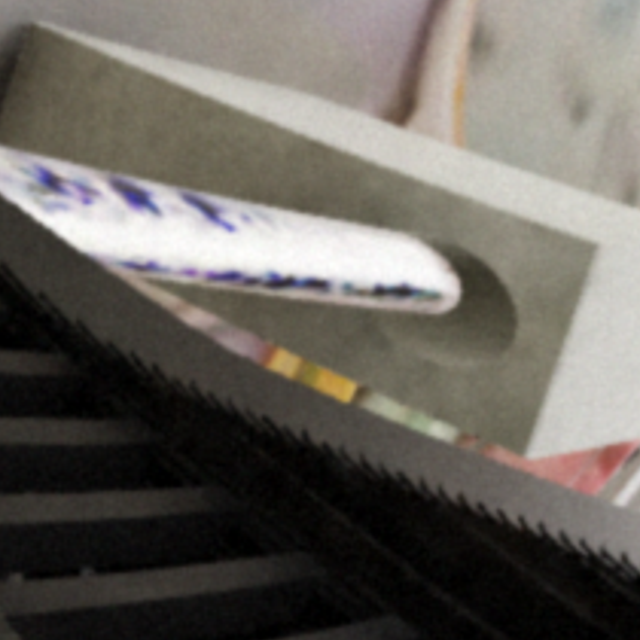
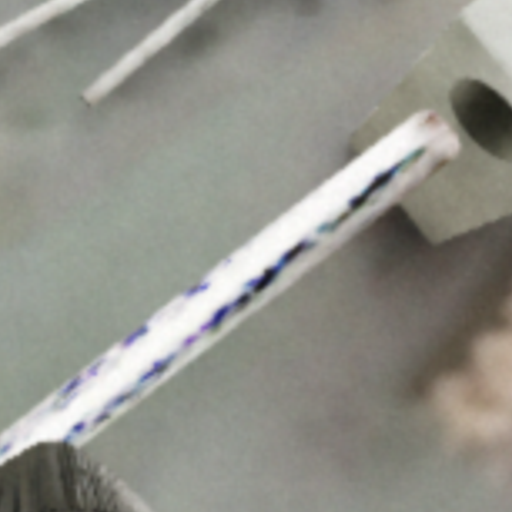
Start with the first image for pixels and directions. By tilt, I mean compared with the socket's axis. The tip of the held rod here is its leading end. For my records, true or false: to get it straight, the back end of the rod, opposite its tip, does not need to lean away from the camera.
True
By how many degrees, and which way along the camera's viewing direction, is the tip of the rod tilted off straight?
5° toward the camera
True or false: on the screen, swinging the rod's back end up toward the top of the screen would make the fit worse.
True
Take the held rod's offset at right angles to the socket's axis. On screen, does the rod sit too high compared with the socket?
Yes
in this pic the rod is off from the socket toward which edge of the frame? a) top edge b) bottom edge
a
